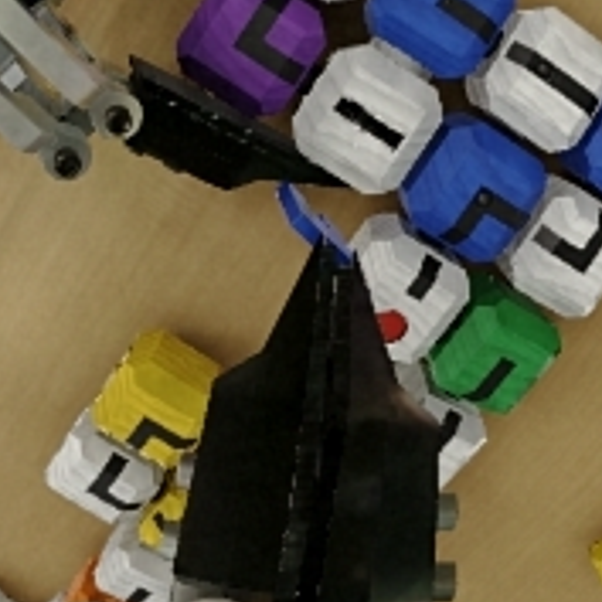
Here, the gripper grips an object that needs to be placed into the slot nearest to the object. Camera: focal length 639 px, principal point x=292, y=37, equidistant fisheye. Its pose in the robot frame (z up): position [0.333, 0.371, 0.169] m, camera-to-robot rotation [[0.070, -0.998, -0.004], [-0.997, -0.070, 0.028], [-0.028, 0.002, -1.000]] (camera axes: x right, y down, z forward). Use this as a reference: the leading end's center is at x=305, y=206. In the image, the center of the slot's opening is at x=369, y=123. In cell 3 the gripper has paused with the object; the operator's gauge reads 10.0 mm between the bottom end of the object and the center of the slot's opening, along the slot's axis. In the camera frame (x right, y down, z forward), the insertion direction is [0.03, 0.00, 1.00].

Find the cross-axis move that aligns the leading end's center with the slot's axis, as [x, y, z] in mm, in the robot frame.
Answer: [16.9, -12.8, 0.0]

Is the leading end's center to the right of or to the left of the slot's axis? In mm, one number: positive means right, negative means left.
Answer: -14

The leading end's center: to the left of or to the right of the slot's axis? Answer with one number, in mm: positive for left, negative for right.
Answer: 14

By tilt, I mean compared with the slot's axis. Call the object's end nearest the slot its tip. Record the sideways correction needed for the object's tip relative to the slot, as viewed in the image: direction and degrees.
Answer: Right, 10°

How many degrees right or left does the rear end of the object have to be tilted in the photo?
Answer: 10° left.

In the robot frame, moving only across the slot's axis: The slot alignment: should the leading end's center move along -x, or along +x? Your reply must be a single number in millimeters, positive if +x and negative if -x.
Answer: 17

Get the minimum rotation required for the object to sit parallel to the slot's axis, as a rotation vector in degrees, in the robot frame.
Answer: [-11, 4, 0]

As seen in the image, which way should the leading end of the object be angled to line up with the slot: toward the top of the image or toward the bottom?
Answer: bottom

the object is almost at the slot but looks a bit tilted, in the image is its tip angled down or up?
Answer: its tip is angled up.

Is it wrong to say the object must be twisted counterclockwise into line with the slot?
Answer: No

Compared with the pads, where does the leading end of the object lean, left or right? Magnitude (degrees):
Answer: 15° left

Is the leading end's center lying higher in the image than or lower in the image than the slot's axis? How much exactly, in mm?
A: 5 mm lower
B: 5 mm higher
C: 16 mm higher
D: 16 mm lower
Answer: D

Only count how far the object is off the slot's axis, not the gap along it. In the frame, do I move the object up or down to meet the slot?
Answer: up

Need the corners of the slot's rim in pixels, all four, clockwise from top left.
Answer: x=342, y=95, x=405, y=137, x=395, y=151, x=332, y=110

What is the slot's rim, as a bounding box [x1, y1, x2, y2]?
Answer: [332, 95, 405, 151]

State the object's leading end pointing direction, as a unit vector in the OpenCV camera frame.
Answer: [-0.15, -0.08, 0.99]

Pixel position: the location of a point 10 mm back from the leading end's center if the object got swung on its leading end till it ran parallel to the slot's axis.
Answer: x=304, y=219
